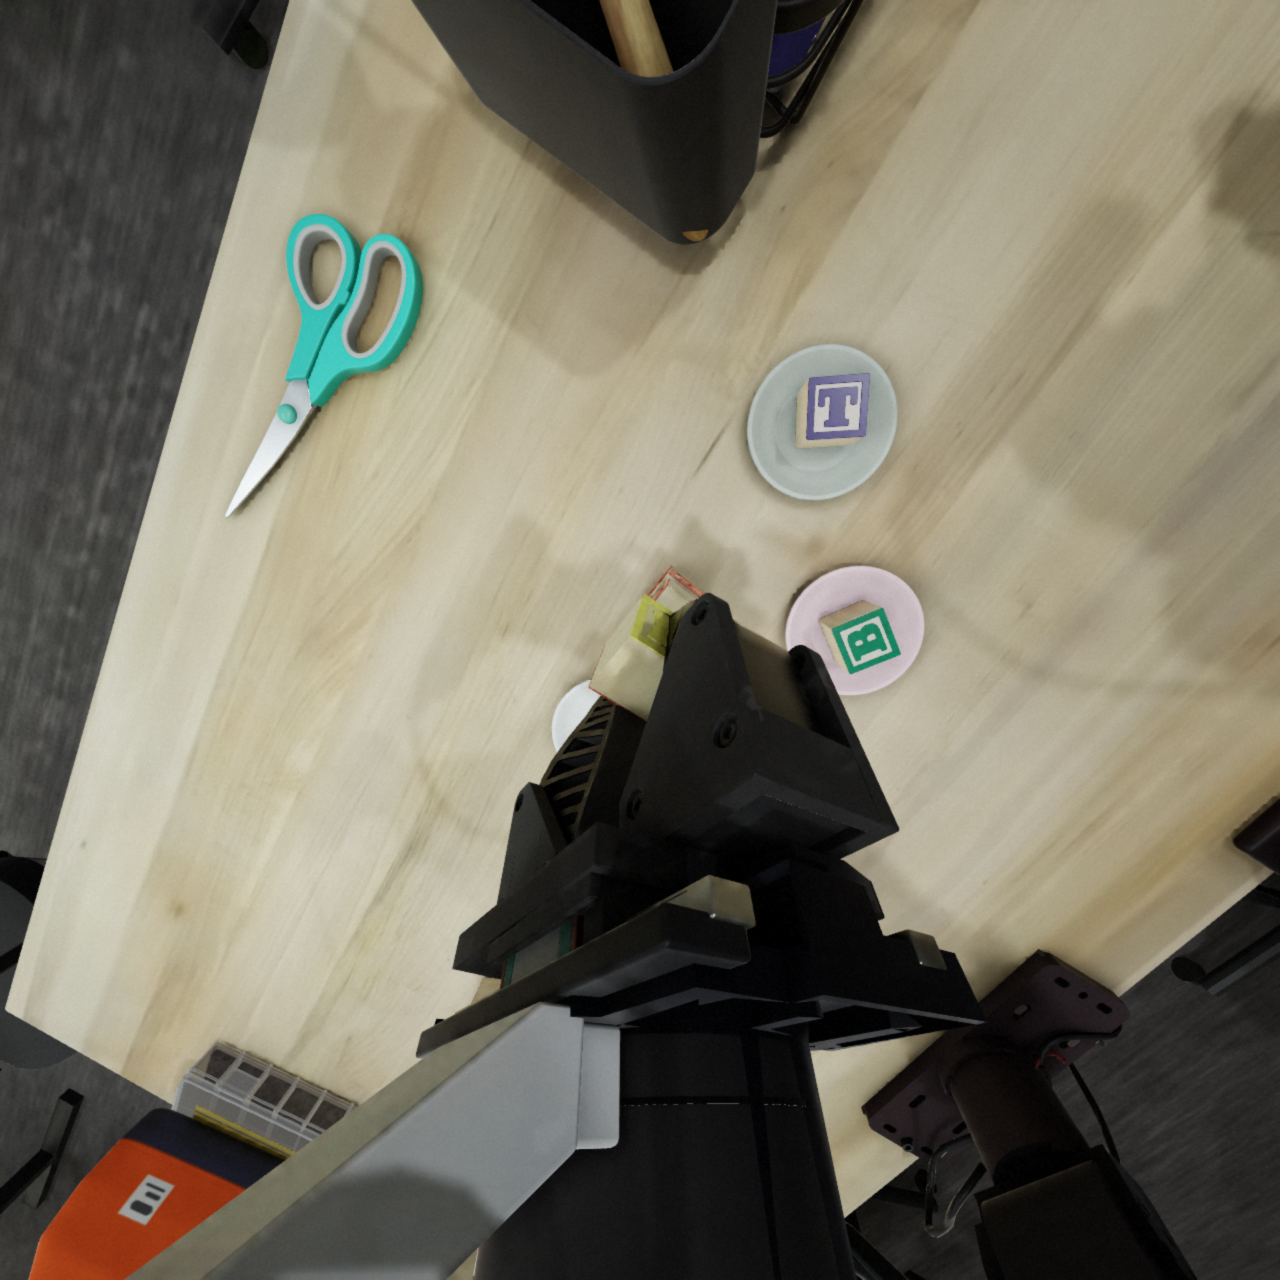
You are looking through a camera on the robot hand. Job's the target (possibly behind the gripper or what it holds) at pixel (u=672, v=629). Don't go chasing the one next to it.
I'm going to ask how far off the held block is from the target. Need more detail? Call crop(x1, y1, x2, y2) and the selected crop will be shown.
crop(520, 480, 750, 710)
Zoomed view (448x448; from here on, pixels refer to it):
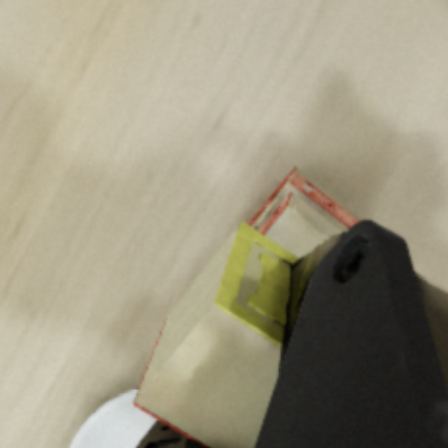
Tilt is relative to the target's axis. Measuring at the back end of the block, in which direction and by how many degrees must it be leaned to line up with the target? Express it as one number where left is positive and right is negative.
-4°
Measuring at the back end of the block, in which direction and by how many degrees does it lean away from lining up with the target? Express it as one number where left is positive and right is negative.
+4°
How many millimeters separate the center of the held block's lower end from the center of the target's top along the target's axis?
Can't tell exactly when looking along the axis: about 12 to 34 mm. A side view would help.
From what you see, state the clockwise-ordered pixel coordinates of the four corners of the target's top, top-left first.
[285, 202], [387, 285], [307, 377], [208, 298]
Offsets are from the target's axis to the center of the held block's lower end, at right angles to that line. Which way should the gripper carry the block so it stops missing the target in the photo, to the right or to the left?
It should carry it to the right.
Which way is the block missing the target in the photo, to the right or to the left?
It's missing it to the left.
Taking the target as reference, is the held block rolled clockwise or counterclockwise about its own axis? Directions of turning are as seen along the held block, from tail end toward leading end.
Counterclockwise
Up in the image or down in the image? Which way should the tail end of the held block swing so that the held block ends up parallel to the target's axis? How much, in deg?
Up, 21 degrees
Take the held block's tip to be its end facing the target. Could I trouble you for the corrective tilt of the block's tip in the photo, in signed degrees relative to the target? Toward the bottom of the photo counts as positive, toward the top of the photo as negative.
+21°
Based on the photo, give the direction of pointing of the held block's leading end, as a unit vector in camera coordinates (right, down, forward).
[0.16, -0.56, 0.81]
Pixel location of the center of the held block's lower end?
[260, 307]
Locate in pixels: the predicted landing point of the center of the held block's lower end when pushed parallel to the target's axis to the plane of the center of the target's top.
[268, 283]
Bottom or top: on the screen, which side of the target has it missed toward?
top
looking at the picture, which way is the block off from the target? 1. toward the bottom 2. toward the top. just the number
2
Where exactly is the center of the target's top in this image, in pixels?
[296, 291]
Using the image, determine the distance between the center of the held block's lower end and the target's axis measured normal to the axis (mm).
7 mm
